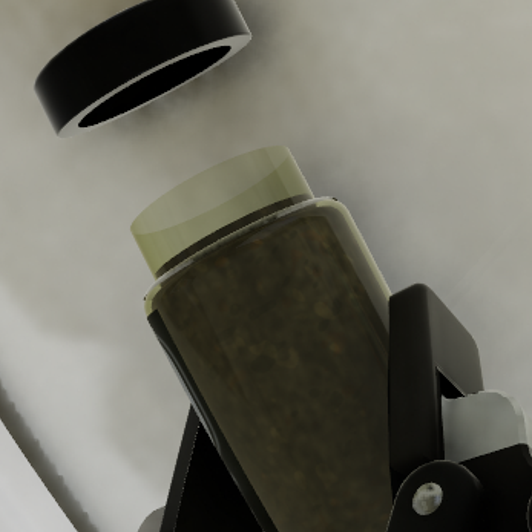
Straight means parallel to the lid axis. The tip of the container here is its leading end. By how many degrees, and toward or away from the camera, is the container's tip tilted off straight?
15 degrees, away from the camera.
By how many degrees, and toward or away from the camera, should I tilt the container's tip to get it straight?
15 degrees, toward the camera.
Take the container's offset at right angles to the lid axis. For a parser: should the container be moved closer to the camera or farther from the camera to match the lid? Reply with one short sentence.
It should be moved farther from the camera.
